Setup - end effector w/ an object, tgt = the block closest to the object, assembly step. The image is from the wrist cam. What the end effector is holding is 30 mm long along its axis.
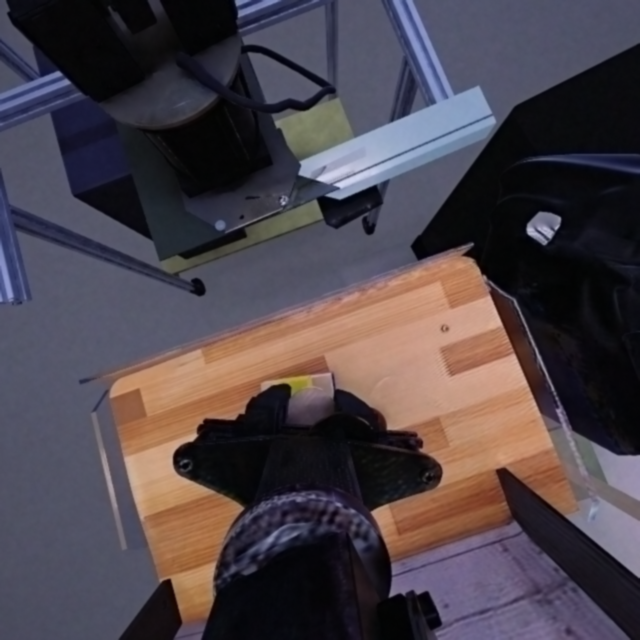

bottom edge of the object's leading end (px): (310, 432)
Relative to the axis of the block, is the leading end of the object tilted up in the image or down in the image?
down
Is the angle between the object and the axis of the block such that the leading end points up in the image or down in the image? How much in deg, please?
down, 6°
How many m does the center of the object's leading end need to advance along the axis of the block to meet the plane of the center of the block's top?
Unclear from nearly end-on: about 0.0140 to 0.0380 m. A look from the side would settle it.
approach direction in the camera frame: [0.07, 0.09, 0.99]
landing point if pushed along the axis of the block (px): (313, 402)
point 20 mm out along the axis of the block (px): (286, 406)
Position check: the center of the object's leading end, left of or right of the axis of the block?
right
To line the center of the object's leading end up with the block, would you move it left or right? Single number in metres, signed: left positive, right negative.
0.0162
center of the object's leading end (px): (310, 409)
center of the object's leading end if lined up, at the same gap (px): (285, 407)
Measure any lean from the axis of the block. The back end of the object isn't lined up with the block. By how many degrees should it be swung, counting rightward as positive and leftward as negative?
-6°
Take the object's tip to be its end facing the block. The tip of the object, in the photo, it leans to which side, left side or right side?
left
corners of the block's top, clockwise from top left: (270, 383), (308, 378), (313, 419), (275, 423)
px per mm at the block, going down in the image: 1.4
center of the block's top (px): (291, 401)
